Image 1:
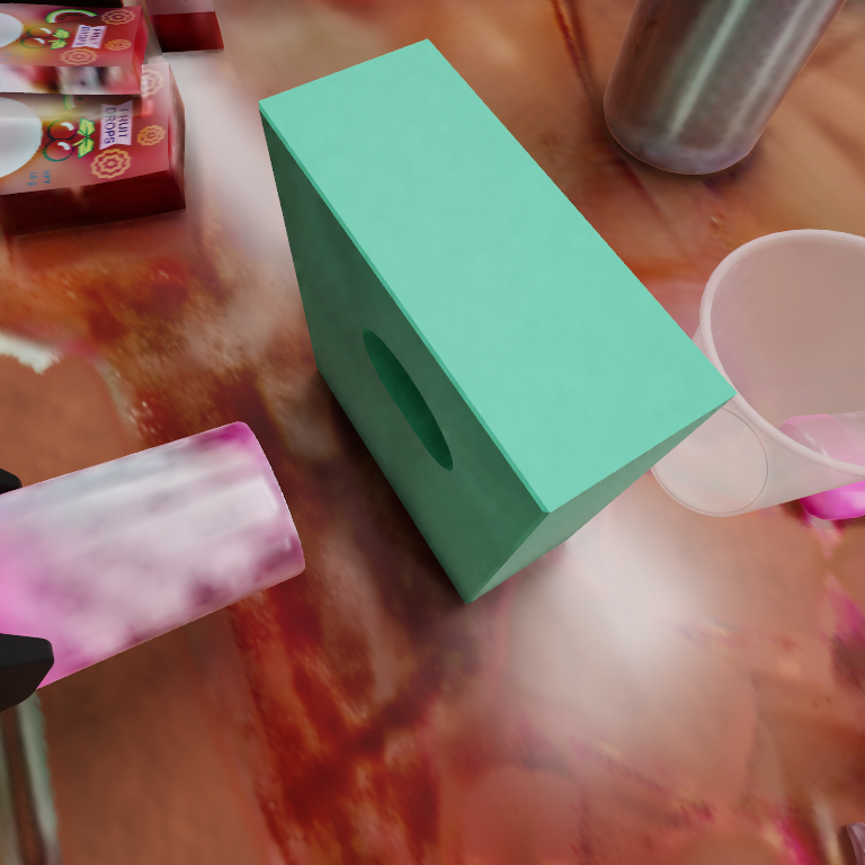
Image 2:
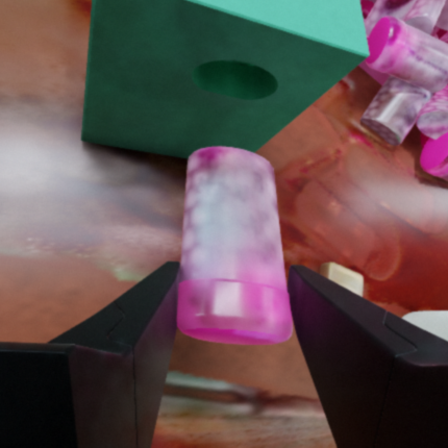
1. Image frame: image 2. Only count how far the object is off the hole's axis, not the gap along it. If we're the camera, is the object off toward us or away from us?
away from us
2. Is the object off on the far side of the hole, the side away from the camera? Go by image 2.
Yes
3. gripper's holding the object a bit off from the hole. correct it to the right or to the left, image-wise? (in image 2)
to the right
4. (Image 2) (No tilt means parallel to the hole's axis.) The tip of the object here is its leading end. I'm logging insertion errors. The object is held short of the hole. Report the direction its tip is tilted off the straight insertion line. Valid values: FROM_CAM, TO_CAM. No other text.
FROM_CAM
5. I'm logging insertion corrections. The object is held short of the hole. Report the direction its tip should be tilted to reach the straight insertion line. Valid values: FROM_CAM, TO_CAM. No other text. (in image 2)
TO_CAM
